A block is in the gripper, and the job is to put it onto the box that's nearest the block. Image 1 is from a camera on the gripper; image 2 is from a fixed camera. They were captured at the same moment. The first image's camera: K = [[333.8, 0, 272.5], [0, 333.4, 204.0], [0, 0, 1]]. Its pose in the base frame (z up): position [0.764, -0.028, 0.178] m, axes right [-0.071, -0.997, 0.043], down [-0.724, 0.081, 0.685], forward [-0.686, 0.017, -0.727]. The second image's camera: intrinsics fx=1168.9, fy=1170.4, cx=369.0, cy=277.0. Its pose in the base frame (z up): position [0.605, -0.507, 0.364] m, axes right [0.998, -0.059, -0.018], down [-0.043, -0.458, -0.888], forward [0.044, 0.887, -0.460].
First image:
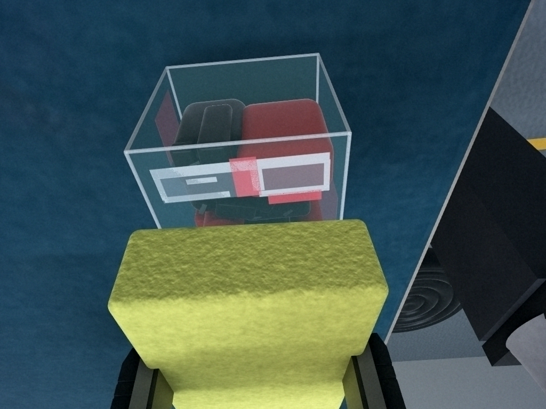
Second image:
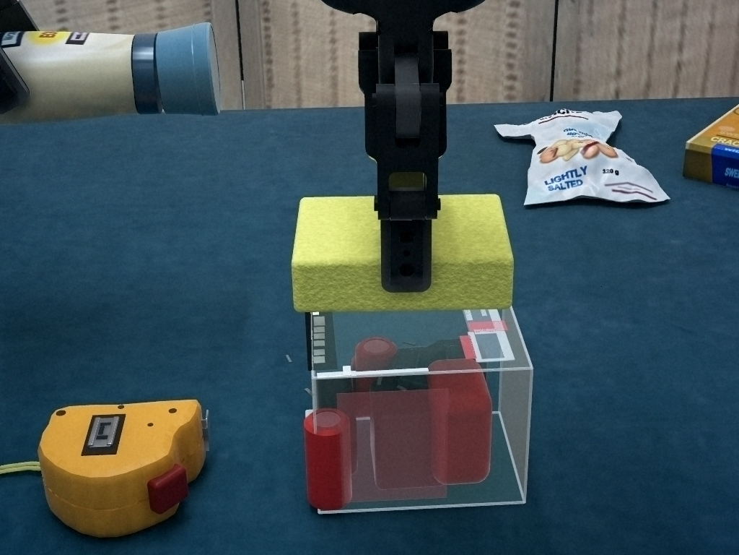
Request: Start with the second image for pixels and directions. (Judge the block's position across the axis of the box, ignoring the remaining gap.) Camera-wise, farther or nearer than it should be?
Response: Nearer

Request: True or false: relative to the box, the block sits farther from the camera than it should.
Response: False

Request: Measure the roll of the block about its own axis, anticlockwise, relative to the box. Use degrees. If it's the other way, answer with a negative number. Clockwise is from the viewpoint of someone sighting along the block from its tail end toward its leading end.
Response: -4

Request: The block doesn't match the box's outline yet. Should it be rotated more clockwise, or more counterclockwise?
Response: It should be rotated more counterclockwise.

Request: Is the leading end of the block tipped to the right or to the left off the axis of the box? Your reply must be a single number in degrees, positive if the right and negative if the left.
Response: 0

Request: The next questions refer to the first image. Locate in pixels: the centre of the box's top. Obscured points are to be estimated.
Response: (253, 240)

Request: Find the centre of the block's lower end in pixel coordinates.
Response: (256, 305)

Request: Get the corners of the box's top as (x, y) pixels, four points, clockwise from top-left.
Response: (120, 151), (353, 131), (335, 295), (192, 306)

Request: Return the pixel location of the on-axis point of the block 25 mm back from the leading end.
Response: (257, 371)

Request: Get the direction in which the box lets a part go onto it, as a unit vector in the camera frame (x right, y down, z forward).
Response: [-0.04, -0.68, 0.73]

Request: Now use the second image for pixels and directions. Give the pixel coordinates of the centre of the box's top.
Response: (412, 328)

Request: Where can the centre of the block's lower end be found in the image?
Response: (401, 276)

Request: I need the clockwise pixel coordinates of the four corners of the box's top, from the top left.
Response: (304, 294), (506, 285), (534, 367), (306, 378)

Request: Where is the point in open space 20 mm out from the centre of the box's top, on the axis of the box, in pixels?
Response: (412, 292)

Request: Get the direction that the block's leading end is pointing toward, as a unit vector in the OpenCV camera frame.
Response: [0.02, 0.88, 0.48]

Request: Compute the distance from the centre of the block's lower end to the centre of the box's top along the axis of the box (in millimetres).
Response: 29 mm

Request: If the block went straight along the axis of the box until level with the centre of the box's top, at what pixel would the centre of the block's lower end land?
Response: (401, 329)

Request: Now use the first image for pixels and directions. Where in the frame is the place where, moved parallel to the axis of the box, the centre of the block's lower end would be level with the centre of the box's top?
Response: (255, 248)

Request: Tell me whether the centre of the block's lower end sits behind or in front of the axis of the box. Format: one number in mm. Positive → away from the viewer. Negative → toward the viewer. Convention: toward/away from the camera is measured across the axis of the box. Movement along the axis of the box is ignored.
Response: 5
